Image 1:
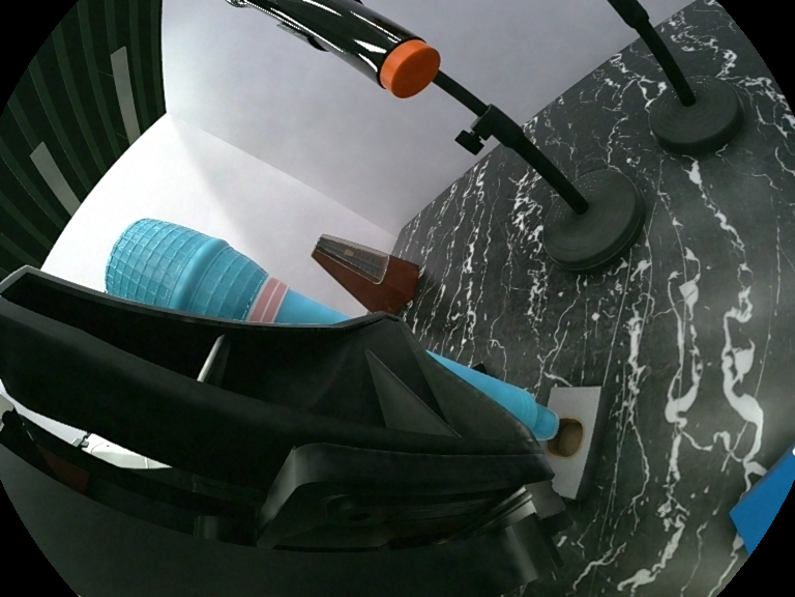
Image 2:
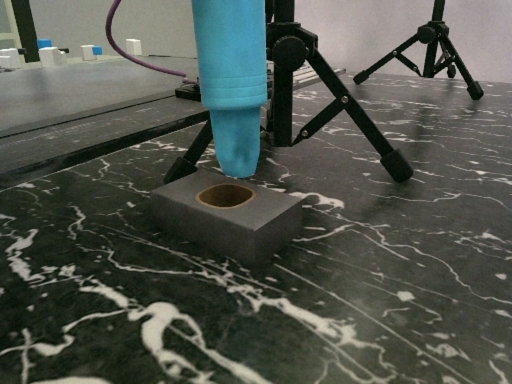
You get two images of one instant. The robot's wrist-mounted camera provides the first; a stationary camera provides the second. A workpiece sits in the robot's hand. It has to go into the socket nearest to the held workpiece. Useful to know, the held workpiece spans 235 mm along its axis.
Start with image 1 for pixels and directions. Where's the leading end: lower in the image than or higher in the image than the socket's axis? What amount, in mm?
Higher, 3.4 mm
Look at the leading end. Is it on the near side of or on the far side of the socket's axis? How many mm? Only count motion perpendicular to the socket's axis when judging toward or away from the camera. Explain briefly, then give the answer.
Image 1: leading end at (550, 426), socket at (564, 437)
Image 2: leading end at (239, 173), socket at (226, 195)
Let g be the gap along the axis, d the offset away from image 1's camera, and s the offset downward in image 1
s ≈ -3.4 mm
In image 1 it looks 11.6 mm out along the axis: 0.52 g + 0.86 d + 0.01 s = 11.6
In image 2 it looks 11.2 mm out along the axis: 0.91 g + 0.25 d + 0.33 s = 11.2
Solving: g = 11.8 mm, d = 6.4 mm
Answer: Far side, 6.4 mm
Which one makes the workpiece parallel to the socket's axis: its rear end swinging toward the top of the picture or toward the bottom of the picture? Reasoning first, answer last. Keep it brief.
Leading end at (550, 426)
50 mm back along its center line: (498, 412)
If it were straight, that would be at (501, 407)
The difference has a component of 5.6 px toward the bottom of the picture
At about 1.9 px/mm, that's 5.6 / 1.9 = 2.9 mm
Its rear end leans asin(2.9 / 50) = 3° that way, so its leading end points toward the top of the picture
Answer: Up
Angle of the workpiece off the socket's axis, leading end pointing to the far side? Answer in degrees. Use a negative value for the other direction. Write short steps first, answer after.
If it were straight, the workpiece would be seen about 34° from end-on
It's seen about 35° from end-on
Its rear end leans 35 - 34 = 1° to the far side, so its leading end points to the near side
Answer: -1
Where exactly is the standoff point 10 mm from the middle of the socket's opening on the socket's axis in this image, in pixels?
(557, 434)
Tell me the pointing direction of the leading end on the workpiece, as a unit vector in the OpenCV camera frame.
[0.85, 0.41, 0.32]
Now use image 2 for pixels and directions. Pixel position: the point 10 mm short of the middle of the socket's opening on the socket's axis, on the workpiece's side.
(225, 177)
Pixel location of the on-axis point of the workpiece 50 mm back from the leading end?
(233, 73)
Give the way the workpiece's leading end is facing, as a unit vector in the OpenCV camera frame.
[0.04, 0.93, 0.37]
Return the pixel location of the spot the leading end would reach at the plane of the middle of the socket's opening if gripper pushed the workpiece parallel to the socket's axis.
(239, 193)
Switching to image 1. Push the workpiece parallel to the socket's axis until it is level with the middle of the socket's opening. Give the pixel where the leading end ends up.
(559, 429)
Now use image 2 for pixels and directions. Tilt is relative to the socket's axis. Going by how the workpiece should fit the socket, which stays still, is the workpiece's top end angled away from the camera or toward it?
The top end is angled 3 degrees away from the camera.
